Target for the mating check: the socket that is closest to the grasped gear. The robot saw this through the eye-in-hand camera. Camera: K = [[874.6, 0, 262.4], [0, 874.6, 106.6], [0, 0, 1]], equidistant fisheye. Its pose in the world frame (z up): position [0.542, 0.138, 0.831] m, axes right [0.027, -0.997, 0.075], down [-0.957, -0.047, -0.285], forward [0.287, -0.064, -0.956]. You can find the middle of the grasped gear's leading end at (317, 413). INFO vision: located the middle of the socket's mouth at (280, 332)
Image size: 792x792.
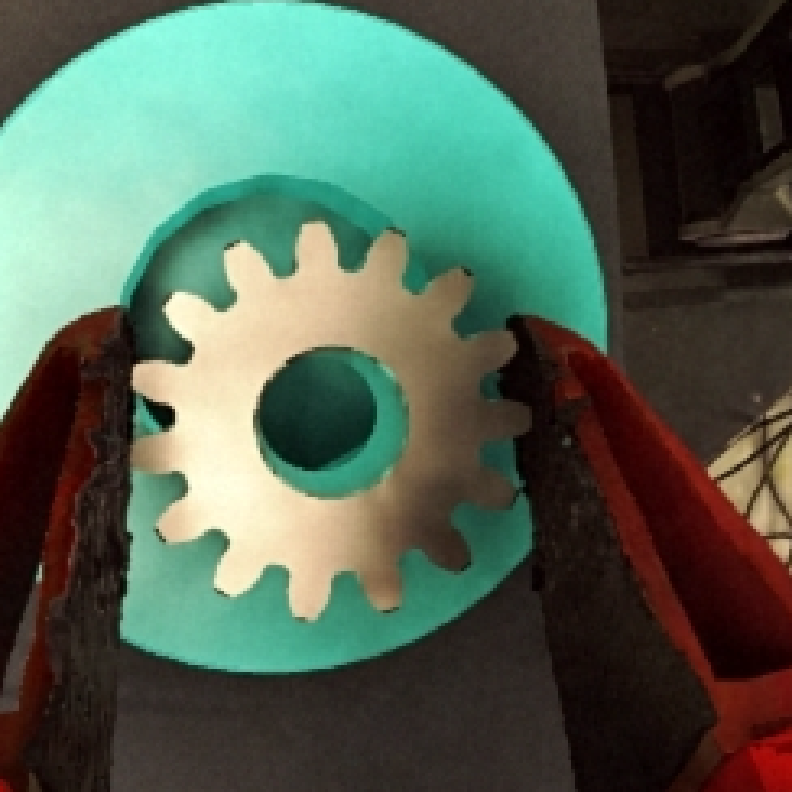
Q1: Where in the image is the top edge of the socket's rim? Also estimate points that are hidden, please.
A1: (279, 173)
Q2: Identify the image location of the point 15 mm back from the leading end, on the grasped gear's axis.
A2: (325, 418)
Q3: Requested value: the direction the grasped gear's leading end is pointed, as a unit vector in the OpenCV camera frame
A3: [0.00, 0.31, 0.95]
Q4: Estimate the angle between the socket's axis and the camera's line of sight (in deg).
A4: 5.7
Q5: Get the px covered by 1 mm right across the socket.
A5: 7.3
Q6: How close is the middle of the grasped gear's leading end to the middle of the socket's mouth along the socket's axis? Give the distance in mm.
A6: Unclear from nearly end-on: about 1 to 14 mm. A side view would help.
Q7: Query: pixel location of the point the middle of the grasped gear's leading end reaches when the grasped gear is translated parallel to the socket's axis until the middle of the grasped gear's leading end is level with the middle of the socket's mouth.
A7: (312, 411)
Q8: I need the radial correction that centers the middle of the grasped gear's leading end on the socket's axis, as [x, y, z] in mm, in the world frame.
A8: [10.8, 4.6, 0.0]
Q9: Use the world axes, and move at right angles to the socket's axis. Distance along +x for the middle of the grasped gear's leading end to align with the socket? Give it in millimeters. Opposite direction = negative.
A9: 10.8
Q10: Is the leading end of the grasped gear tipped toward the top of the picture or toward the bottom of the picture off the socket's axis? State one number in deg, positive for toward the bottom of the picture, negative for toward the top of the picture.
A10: 1.3
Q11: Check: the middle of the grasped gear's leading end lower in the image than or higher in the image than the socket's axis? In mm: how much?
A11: 10.9 mm lower
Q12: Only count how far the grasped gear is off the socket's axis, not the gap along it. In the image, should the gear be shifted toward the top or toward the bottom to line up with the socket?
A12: Toward the top
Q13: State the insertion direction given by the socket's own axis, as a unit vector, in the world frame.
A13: [0.00, 0.00, -1.00]
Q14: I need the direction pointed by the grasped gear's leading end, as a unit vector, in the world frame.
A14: [-0.02, -0.08, -1.00]
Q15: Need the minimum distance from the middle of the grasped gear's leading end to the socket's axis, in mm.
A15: 11.7
